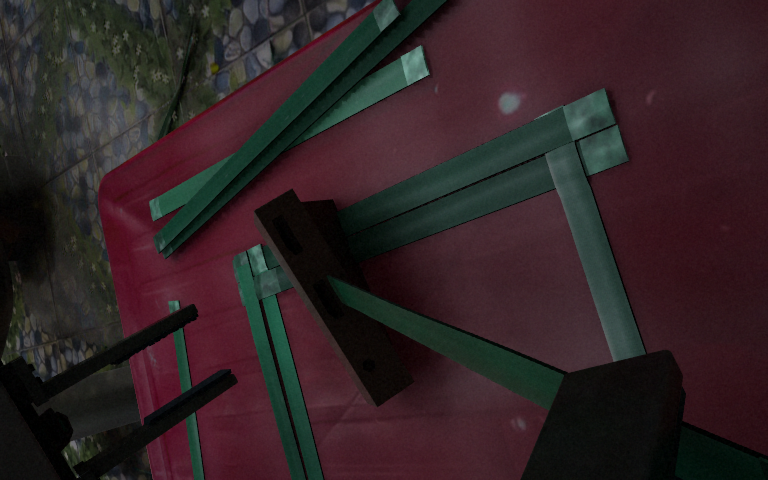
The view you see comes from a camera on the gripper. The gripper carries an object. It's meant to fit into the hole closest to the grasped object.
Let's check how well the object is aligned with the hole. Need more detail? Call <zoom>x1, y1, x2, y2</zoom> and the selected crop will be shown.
<zoom>250, 240, 370, 360</zoom>
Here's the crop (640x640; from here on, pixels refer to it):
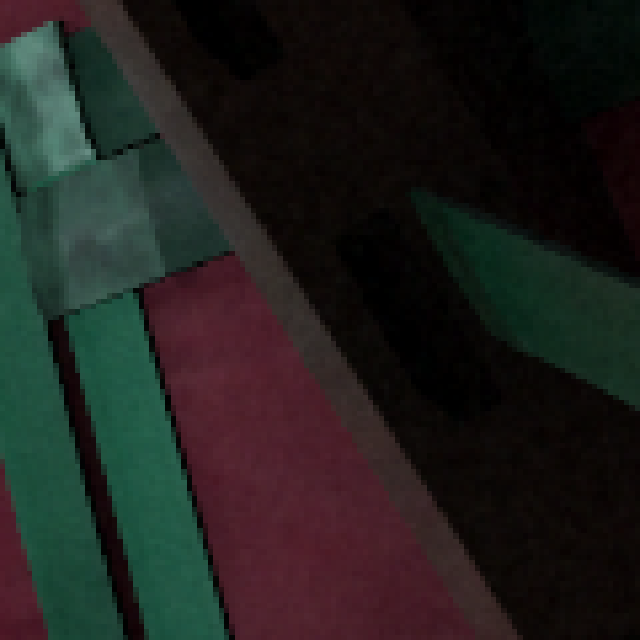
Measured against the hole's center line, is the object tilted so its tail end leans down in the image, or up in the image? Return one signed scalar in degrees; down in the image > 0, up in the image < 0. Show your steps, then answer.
Leading end at [453, 263]
50 mm back along its center line: [599, 333]
If it were straight, that would be at [516, 205]
The difference has a component of 125.1 px down in the image
At about 12.77 px/mm, that's 125.1 / 12.77 = 9.8 mm
Its tail end leans asin(9.8 / 50) = 11° that way, so its leading end points up in the image
Answer: 11
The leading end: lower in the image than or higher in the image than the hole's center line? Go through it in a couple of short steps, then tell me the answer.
Leading end at [453, 263], hole at [415, 321]
Gap along the axis ≈ 2.1 mm
Pushed straight in, it lands at [450, 265]
Its miss has a component of 56.0 px up in the image
Scale that way ≈ 11.01 px/mm
Offset = 56.0 / 11.01 = 5.1 mm
Answer: higher
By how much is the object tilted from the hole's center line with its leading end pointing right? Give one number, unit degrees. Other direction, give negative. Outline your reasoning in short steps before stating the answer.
Leading end at [453, 263]
50 mm back along its center line: [599, 333]
If it were straight, that would be at [516, 205]
The difference has a component of 86.0 px right
At about 12.7 px/mm, that's 86.0 / 12.7 = 6.8 mm
Its tail end leans asin(6.8 / 50) = 8° that way, so its leading end points left
Answer: -8
